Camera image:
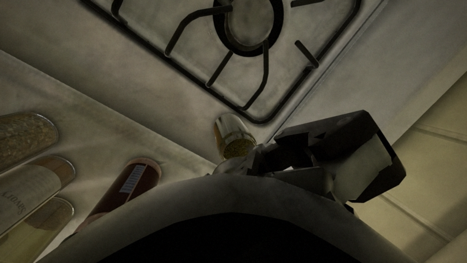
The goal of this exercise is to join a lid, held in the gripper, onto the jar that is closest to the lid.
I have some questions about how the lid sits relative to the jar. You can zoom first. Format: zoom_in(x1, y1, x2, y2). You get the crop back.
zoom_in(190, 120, 290, 220)
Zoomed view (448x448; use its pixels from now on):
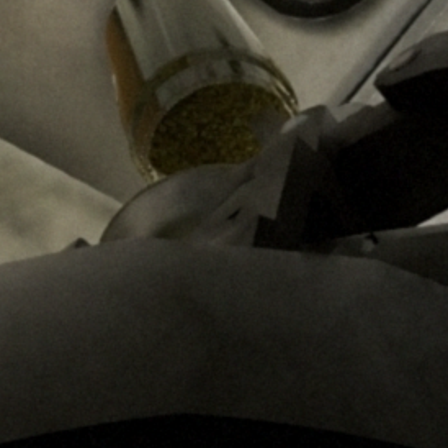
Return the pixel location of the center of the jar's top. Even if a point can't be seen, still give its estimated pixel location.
[226, 153]
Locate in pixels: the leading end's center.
[208, 262]
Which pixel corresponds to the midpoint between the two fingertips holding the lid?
[191, 214]
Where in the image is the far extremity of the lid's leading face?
[240, 342]
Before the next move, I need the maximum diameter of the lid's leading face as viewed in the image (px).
231 px
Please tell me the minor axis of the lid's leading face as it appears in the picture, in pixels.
182 px
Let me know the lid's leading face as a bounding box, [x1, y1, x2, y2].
[93, 162, 318, 351]
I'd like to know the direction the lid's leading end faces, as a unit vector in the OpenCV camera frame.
[-0.18, -0.37, 0.91]
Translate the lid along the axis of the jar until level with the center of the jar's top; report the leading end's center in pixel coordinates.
[183, 180]
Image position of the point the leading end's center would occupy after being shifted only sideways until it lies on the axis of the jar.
[260, 229]
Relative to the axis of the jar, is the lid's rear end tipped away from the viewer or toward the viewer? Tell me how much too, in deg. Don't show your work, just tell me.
away, 1 degree
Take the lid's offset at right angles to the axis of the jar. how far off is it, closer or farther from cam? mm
farther, 3 mm
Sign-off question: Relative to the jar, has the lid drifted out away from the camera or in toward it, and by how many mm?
Out away from the camera, 3 mm
